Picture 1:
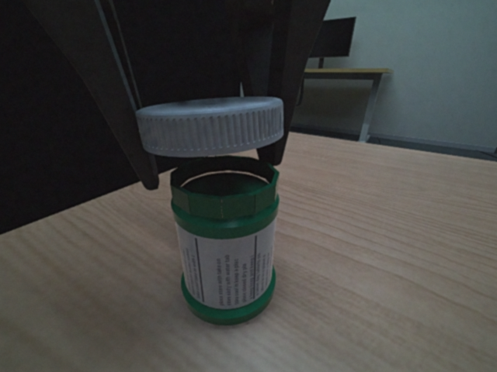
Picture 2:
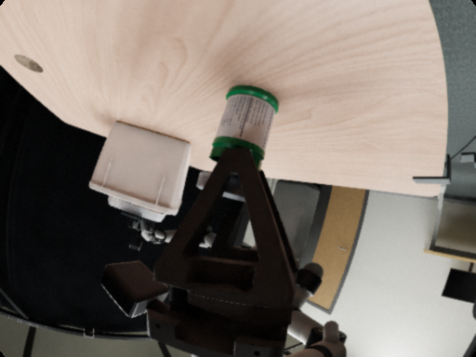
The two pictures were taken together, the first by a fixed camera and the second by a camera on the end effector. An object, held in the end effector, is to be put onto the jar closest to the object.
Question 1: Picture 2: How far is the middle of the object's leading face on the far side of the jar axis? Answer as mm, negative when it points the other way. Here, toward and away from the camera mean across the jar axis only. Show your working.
Picture 2: leading end at (230, 181), jar at (234, 164)
Picture 1: leading end at (215, 135), jar at (225, 172)
Let g be the gap along the axis, d the offset away from picture 2's camera, and s the offset to the right in picture 2
s ≈ 0.6 mm
In picture 2 it looks 11.3 mm out along the axis: 0.99 g + 0.15 d = 11.3
In picture 1 it looks -2.6 mm across the axis (right is positive): 0.99 d + 0.13 s = -2.6
Solving: g = 11.8 mm, d = -2.7 mm
Final answer: -2.7
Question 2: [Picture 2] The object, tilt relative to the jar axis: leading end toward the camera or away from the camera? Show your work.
If it were straight, the object would be seen about 86° from end-on
It's seen about 82° from end-on
Its back end leans 86 - 82 = 4° toward the camera, so its leading end points away from the camera
Final answer: away
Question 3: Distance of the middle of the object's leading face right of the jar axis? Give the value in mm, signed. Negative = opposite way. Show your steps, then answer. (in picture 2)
Leading end at (230, 181), jar at (234, 164)
Gap along the axis ≈ 11.9 mm
Pushed straight on, it lands at (235, 164)
Its miss has a component of 0.9 px right
Scale that way ≈ 1.51 px/mm
Offset = 0.9 / 1.51 = 0.6 mm
Final answer: 0.6
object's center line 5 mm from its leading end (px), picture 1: (213, 118)
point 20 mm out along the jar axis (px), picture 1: (223, 107)
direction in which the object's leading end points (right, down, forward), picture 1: [0.06, 0.90, 0.43]
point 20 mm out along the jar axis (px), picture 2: (226, 193)
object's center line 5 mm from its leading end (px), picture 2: (228, 189)
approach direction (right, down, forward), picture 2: [0.27, -0.96, 0.09]
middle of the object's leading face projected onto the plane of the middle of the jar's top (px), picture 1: (217, 171)
